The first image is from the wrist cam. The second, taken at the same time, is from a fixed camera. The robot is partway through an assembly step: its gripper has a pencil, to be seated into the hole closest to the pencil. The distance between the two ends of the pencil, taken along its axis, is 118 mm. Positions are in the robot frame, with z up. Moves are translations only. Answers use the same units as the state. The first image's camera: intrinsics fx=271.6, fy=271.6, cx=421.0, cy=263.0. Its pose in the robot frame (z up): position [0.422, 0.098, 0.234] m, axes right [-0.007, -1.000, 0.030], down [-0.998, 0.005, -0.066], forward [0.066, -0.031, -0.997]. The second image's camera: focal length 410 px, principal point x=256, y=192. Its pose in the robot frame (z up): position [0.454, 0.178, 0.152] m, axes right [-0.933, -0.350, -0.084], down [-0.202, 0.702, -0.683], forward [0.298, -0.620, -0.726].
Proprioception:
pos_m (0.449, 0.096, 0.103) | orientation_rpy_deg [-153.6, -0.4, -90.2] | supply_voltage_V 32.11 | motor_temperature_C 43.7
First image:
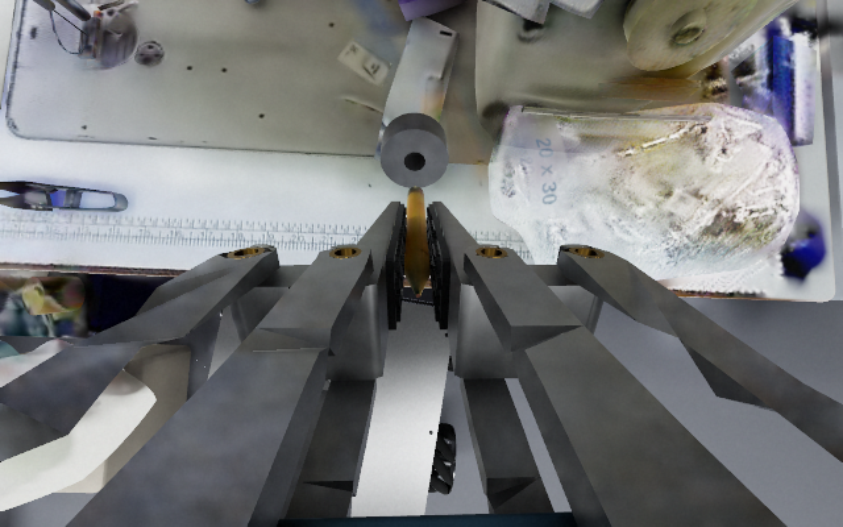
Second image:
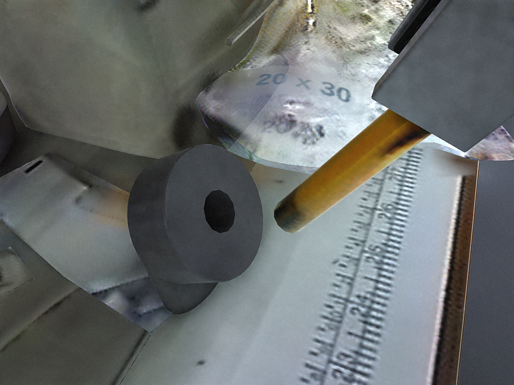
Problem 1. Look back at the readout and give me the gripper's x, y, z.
(0.449, 0.096, 0.103)
